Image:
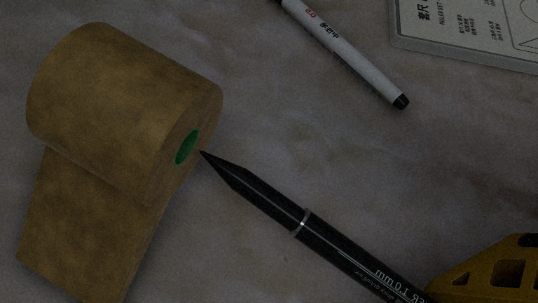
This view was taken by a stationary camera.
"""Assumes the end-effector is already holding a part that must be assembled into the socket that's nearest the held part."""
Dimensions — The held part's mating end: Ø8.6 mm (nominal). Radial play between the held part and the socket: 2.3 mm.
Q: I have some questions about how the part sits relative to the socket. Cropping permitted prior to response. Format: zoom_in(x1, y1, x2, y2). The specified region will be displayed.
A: zoom_in(170, 70, 310, 210)
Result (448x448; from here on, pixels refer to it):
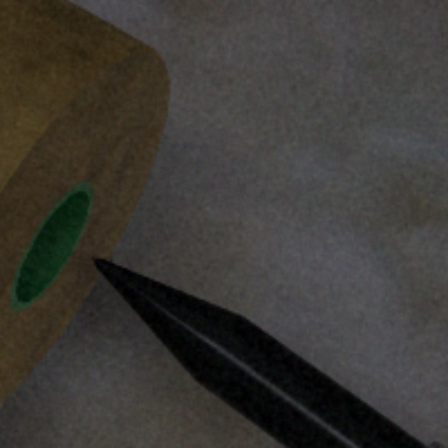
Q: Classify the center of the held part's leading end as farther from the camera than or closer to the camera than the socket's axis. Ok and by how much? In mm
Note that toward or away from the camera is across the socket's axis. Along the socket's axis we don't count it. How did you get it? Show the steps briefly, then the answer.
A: Leading end at [92, 258], socket at [53, 247]
Gap along the axis ≈ 4.6 mm
Pushed straight in, it lands at [55, 236]
Its miss has a component of 3.3 px closer to the camera
Scale that way ≈ 2.8 px/mm
Offset = 3.3 / 2.8 = 1.2 mm
Final answer: 1.2 mm closer
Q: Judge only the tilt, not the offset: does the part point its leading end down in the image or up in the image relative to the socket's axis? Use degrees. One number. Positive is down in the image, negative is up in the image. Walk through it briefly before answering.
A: Leading end at [92, 258]
20 mm back along its center line: [250, 371]
If it were straight, that would be at [259, 355]
The difference has a component of 18.7 px down in the image
At about 9.85 px/mm, that's 18.7 / 9.85 = 1.9 mm
Its tail end leans asin(1.9 / 20) = 5° that way, so its leading end points up in the image
Final answer: -5
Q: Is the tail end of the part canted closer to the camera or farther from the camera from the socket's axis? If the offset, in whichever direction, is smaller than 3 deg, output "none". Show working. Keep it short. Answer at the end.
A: If it were straight, the part would be seen about 75° from end-on
It's seen about 85° from end-on
Its tail end leans 85 - 75 = 10° farther from the camera, so its leading end points closer to the camera
Final answer: Farther
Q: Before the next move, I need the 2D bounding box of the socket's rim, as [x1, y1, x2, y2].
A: [15, 190, 88, 302]
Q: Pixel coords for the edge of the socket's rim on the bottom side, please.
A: [20, 302]
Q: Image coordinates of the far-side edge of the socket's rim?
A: [68, 255]
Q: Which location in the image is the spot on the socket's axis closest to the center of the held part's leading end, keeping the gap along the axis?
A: [90, 268]
